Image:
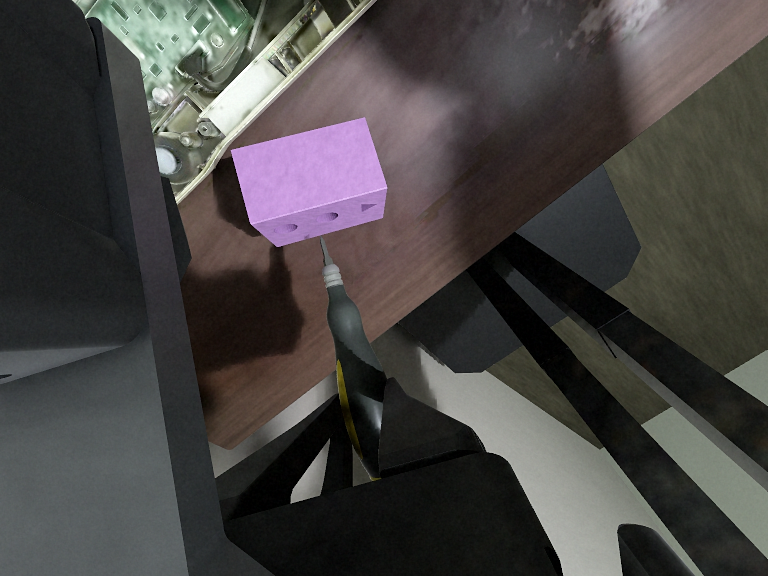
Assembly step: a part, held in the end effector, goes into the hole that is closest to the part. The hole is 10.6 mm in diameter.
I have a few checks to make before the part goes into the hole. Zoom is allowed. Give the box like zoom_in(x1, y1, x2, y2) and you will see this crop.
zoom_in(250, 180, 360, 290)
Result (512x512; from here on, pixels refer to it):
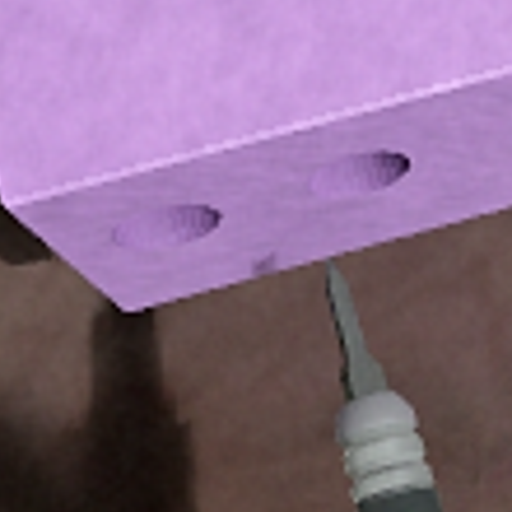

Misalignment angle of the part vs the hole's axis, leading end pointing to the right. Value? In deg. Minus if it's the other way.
0

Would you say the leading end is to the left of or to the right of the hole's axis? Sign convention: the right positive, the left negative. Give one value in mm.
-5

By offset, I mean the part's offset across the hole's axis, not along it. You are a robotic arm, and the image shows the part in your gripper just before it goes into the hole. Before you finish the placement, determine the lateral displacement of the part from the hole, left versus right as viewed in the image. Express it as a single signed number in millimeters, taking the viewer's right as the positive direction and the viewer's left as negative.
-5 mm

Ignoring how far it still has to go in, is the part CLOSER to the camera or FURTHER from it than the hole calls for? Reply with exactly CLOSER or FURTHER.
FURTHER

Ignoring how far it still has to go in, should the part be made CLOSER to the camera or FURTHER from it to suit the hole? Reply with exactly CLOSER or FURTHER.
CLOSER

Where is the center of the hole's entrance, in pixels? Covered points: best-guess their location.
(357, 175)

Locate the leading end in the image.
(328, 258)

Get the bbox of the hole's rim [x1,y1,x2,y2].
[304, 151, 410, 198]

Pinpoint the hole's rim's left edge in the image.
(304, 189)

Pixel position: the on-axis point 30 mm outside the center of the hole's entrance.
(443, 466)

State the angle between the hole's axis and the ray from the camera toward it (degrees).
69

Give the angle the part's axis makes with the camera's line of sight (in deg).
71

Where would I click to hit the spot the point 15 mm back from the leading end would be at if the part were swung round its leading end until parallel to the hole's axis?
(370, 402)

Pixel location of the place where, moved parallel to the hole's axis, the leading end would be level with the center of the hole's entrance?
(310, 197)
